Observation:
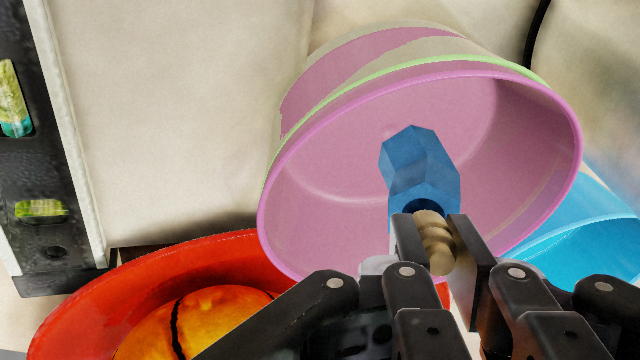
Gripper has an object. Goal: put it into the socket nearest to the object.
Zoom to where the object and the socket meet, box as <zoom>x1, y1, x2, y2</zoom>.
<zoom>340, 140, 510, 310</zoom>
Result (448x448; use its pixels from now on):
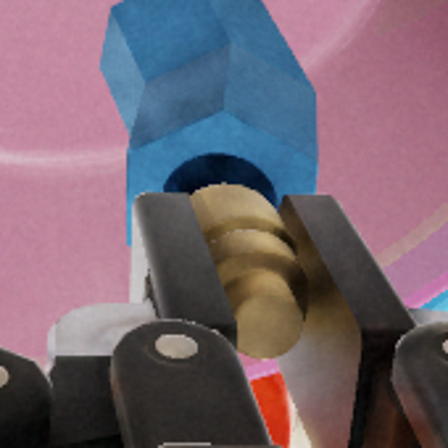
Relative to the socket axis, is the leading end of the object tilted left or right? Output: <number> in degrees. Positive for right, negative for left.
-14
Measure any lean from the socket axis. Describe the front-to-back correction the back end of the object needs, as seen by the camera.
Leaning away from the camera
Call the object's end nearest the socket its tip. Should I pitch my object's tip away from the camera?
No.
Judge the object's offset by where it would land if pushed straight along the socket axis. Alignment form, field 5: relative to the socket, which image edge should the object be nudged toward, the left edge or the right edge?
Left edge
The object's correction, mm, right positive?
-0.9 mm
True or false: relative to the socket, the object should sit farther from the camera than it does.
True
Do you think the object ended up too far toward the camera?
Yes
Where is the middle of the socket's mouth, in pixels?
(218, 207)
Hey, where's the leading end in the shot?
(221, 238)
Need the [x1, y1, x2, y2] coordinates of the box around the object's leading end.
[162, 182, 280, 292]
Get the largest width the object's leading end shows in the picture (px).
119 px
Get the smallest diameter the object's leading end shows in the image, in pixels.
107 px
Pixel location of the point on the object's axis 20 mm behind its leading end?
(257, 309)
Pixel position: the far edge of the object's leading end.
(217, 292)
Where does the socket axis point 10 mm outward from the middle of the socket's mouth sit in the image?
(214, 241)
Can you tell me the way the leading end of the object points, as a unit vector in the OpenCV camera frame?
[-0.01, -0.31, 0.95]
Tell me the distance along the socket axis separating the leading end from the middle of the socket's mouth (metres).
0.0143 m
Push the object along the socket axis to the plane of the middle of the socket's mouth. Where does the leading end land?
(227, 188)
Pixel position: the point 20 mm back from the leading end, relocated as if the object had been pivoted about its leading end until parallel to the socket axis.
(212, 321)
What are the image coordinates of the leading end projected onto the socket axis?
(212, 257)
